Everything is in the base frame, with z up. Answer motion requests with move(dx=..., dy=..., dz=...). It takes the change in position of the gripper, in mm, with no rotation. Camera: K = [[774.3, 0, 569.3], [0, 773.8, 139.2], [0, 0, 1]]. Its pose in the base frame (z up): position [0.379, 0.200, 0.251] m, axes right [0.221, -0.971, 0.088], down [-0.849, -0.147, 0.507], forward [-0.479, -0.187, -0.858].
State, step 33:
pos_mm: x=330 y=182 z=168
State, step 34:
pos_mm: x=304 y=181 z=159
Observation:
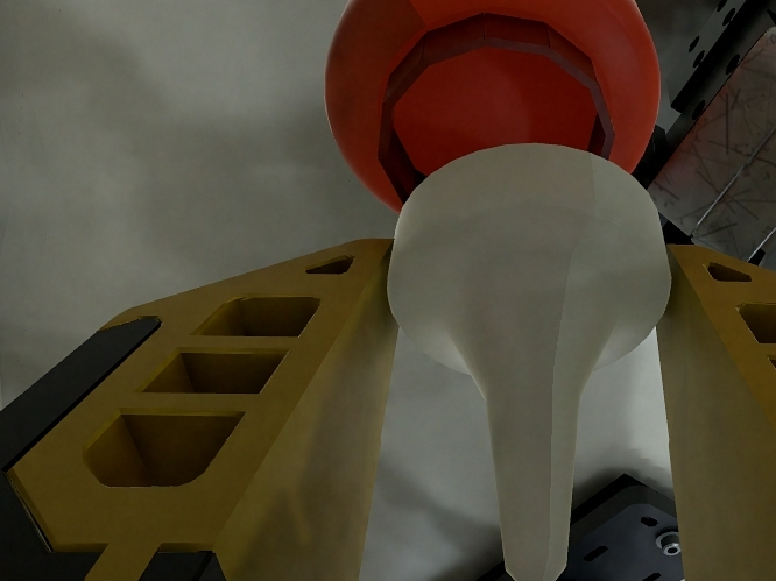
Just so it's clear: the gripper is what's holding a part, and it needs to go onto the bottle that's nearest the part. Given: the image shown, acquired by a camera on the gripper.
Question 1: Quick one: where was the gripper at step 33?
x=330 y=182 z=168

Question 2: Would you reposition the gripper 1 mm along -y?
move(dx=0, dy=-1, dz=0)
